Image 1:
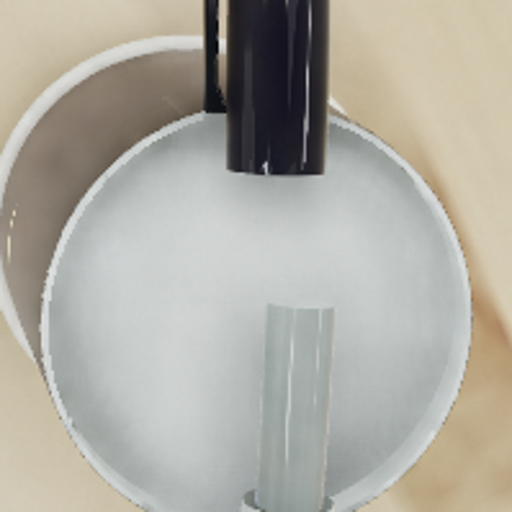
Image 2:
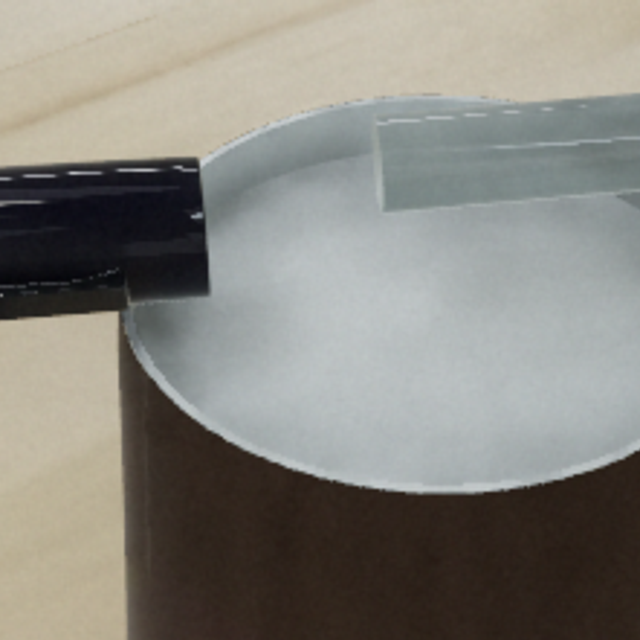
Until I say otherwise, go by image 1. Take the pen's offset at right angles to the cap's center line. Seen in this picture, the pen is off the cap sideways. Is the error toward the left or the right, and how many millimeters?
Toward the right, 4 mm

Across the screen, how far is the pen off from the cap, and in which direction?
4 mm to the right

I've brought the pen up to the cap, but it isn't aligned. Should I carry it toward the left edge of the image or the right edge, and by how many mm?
The left edge, 4 mm

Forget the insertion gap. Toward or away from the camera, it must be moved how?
Away from the camera

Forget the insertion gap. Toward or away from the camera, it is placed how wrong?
Too much toward the camera

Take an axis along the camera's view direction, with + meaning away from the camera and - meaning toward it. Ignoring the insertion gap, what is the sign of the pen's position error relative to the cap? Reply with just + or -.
-

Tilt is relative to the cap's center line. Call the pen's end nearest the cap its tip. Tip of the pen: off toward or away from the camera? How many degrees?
Away, 2.0°

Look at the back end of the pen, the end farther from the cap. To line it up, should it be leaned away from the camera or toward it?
Away
